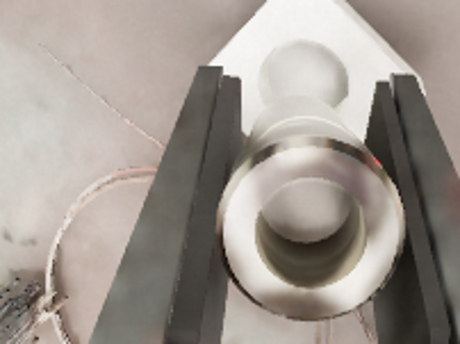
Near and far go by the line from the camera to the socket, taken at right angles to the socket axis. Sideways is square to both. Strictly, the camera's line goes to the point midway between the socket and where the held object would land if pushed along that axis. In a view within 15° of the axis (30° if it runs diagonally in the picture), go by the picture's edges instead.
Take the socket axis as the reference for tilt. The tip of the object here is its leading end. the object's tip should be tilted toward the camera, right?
yes

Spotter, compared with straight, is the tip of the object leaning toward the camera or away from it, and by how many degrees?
Away from the camera, 14°

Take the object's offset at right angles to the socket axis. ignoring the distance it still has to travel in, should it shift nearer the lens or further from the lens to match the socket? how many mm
nearer the lens, 4.2 mm

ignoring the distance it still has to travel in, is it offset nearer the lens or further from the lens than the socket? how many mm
further from the lens, 4.2 mm

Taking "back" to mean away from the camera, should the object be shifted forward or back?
forward

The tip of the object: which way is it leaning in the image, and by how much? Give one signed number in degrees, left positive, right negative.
6°

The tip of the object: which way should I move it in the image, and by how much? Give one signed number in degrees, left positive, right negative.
-6°

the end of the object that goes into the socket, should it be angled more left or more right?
right

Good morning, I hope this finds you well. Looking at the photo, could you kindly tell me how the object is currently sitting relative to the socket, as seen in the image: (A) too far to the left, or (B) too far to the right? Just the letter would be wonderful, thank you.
B

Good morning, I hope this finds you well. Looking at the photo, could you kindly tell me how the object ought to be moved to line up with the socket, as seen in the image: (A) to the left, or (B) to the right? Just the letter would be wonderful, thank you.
A
